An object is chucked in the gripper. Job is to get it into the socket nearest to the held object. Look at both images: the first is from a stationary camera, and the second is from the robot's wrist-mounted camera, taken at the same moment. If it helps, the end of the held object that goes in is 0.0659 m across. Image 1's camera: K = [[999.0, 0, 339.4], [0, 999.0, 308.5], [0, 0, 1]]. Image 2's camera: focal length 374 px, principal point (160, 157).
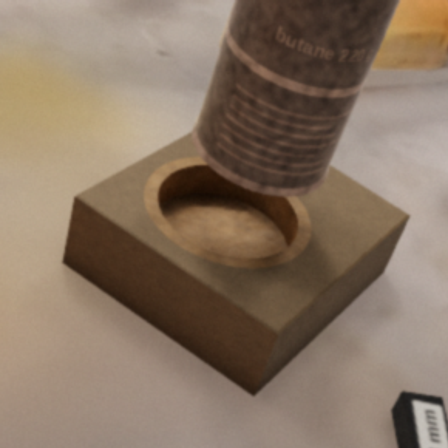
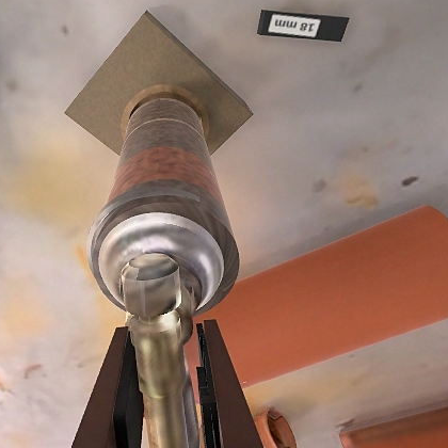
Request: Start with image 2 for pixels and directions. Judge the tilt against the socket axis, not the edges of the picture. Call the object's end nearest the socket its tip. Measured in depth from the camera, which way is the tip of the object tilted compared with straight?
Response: Away from the camera
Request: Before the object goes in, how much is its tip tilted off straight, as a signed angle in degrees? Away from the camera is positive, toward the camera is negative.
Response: +2°
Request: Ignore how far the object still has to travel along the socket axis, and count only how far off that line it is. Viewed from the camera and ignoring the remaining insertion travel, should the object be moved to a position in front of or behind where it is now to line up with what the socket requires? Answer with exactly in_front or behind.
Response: behind
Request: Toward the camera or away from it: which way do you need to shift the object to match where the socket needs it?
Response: Away
